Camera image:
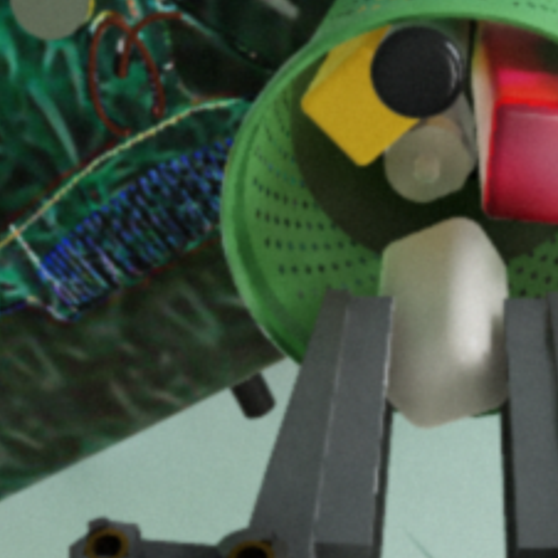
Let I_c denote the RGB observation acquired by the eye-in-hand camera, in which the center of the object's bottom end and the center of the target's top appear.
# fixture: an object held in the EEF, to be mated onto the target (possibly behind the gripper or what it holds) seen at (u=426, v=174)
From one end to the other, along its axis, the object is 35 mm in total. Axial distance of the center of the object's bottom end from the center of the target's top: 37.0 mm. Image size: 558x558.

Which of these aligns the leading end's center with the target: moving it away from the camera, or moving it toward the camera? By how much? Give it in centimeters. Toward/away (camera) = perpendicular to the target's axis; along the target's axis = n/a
toward, 0.38 cm
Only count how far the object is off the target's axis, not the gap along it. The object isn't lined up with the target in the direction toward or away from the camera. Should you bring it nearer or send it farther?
Nearer
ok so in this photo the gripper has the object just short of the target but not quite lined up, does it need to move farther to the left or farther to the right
farther to the left
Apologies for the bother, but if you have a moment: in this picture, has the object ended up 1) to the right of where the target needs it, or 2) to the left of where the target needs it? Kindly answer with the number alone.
1
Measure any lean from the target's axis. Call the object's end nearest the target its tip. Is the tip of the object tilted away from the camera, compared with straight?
No
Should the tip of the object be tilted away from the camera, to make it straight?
Yes
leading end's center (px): [444, 264]
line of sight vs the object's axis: 42°
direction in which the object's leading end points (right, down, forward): [0.04, -0.64, 0.77]
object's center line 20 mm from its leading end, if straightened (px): [444, 317]
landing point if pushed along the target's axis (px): [446, 189]
